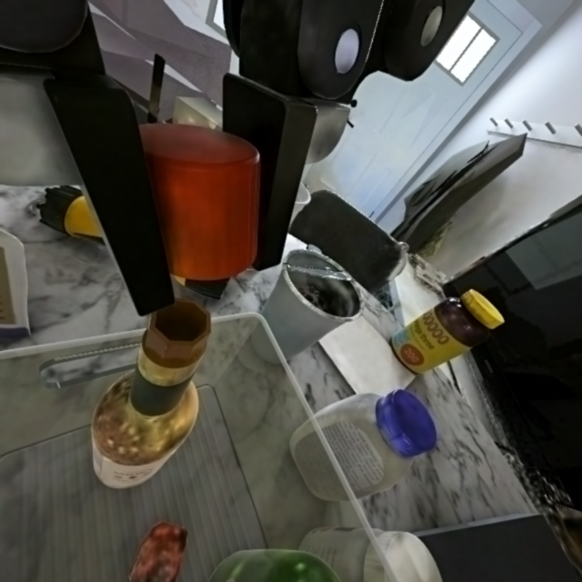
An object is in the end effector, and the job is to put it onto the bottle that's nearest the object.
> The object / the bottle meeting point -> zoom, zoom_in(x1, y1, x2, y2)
zoom_in(70, 90, 400, 420)
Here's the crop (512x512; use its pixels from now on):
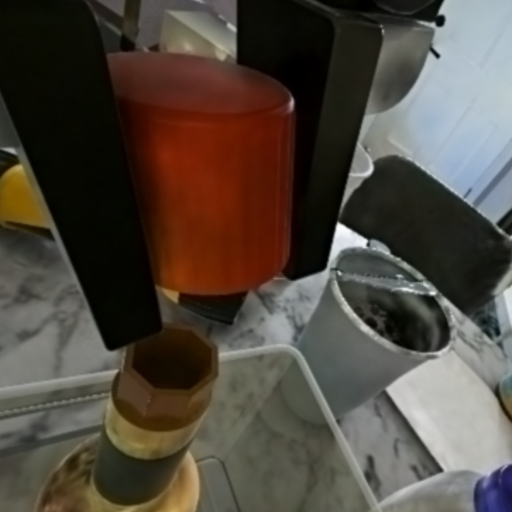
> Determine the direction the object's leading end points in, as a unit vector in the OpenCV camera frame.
[-0.20, 0.70, 0.68]
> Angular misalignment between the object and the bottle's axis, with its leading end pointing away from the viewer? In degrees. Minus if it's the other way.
-1
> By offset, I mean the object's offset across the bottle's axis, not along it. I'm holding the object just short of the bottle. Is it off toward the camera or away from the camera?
It's off toward the camera.
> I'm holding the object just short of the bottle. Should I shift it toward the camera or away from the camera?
I should shift it away from the camera.
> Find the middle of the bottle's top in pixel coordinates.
[174, 357]
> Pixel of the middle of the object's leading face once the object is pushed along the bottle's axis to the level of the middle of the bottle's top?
[169, 362]
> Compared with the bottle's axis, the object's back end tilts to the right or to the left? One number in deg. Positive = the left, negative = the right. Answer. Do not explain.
17
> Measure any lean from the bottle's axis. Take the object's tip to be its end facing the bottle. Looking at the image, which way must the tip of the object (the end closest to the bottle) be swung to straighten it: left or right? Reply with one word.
left
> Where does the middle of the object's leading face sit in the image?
[209, 244]
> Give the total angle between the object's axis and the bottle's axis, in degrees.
17
